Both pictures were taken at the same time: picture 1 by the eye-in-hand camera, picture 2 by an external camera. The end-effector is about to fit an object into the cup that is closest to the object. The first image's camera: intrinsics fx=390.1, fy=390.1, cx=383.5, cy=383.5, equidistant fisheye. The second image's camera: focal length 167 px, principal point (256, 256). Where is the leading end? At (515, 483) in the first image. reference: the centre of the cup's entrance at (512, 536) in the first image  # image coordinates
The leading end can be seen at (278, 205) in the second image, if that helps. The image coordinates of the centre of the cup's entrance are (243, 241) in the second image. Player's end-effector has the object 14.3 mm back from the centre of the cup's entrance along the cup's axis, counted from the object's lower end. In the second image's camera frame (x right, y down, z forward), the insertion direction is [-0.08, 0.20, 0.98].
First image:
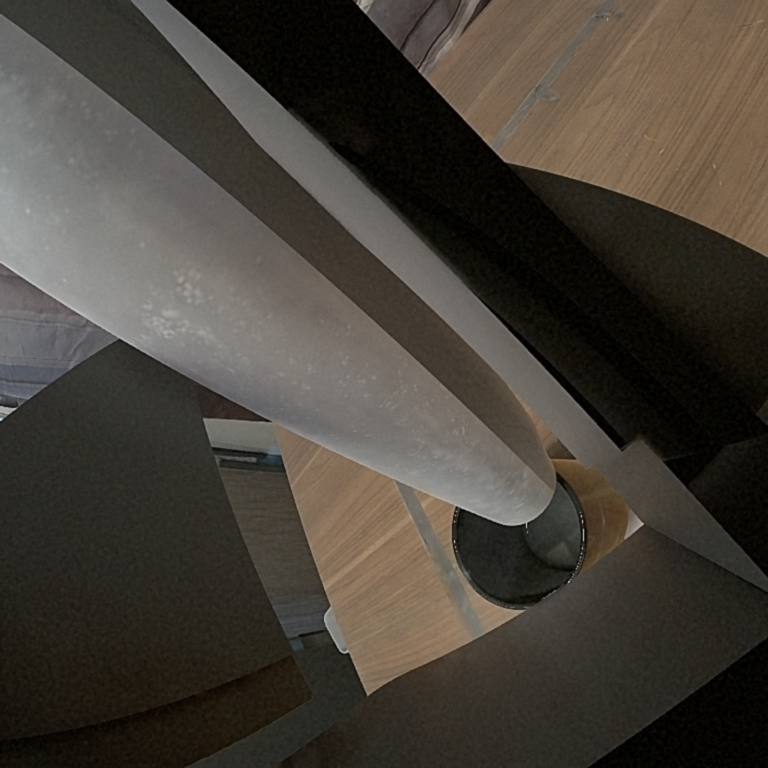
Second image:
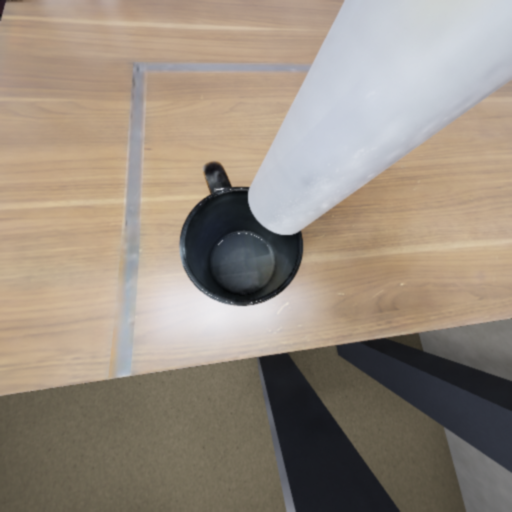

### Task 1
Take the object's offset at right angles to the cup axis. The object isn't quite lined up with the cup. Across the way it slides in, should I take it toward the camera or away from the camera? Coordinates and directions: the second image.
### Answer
toward
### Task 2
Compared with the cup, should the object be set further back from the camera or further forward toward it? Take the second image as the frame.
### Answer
Further forward
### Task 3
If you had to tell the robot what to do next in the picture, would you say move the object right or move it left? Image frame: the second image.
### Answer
I'd say move it left.
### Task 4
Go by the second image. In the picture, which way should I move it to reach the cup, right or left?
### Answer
left
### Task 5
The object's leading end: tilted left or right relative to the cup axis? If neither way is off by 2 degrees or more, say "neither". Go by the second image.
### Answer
Left
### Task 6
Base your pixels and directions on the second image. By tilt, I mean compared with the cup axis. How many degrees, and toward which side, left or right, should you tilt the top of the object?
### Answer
15.0 degrees, left
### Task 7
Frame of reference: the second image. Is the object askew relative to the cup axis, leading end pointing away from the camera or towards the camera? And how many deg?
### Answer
11.0 degrees towards
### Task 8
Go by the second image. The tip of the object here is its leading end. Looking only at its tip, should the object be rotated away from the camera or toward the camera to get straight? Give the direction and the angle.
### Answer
Away from the camera, 11.0°
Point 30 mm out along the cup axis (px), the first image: (483, 543)
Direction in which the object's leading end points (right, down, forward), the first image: [0.57, 0.43, 0.70]
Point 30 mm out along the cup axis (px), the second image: (243, 226)
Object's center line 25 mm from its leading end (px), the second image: (300, 179)
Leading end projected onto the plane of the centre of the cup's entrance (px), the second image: (274, 214)
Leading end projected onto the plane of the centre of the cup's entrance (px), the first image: (527, 482)
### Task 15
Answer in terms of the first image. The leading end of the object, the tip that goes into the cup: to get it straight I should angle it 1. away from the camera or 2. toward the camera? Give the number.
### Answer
2
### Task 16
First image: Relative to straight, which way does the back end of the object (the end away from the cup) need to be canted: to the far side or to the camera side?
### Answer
Far side
